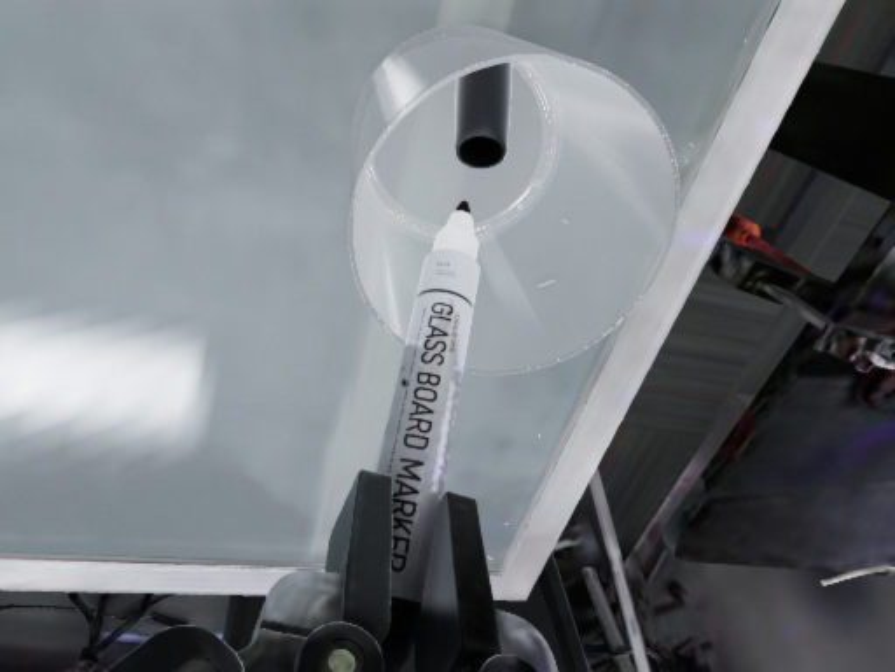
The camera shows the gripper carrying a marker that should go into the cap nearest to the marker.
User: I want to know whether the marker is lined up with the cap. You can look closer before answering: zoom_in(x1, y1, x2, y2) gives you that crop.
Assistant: zoom_in(410, 100, 630, 320)
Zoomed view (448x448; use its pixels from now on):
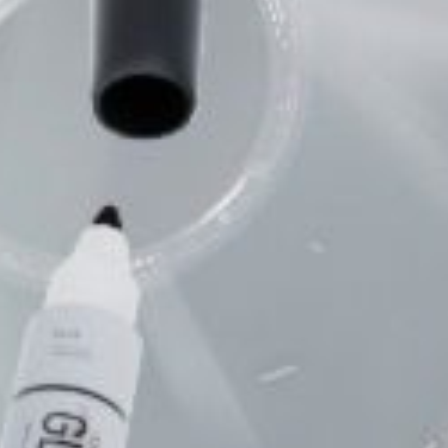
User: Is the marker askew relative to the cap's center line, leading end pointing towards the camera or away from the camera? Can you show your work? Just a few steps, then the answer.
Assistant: Leading end at [110, 207]
30 mm back along its center line: [77, 374]
If it were straight, that would be at [100, 389]
The difference has a component of 11.9 px towards the camera
At about 3.49 px/mm, that's 11.9 / 3.49 = 3.4 mm
Its rear end leans asin(3.4 / 30) = 7° that way, so its leading end points away from the camera
Answer: away
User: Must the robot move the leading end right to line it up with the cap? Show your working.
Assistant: Leading end at [110, 207], cap at [143, 106]
Gap along the axis ≈ 16.7 mm
Pushed straight in, it lands at [115, 116]
Its miss has a component of 27.5 px left
Scale that way ≈ 6.7 px/mm
Offset = 27.5 / 6.7 = 4.1 mm
Answer: yes
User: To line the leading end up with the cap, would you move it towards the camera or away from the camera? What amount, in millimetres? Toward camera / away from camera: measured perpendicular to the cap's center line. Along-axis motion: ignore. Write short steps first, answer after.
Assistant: Leading end at [110, 207], cap at [143, 106]
Gap along the axis ≈ 16.7 mm
Pushed straight in, it lands at [115, 116]
Its miss has a component of 11.1 px away from the camera
Scale that way ≈ 4.52 px/mm
Offset = 11.1 / 4.52 = 2.5 mm
Answer: towards, 2.5 mm
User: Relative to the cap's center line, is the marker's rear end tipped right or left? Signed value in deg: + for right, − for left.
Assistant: -6
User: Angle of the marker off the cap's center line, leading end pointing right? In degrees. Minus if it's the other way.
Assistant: 6
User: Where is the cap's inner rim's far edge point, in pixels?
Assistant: [141, 136]
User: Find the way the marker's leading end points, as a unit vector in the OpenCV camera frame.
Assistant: [0.16, -0.86, 0.49]
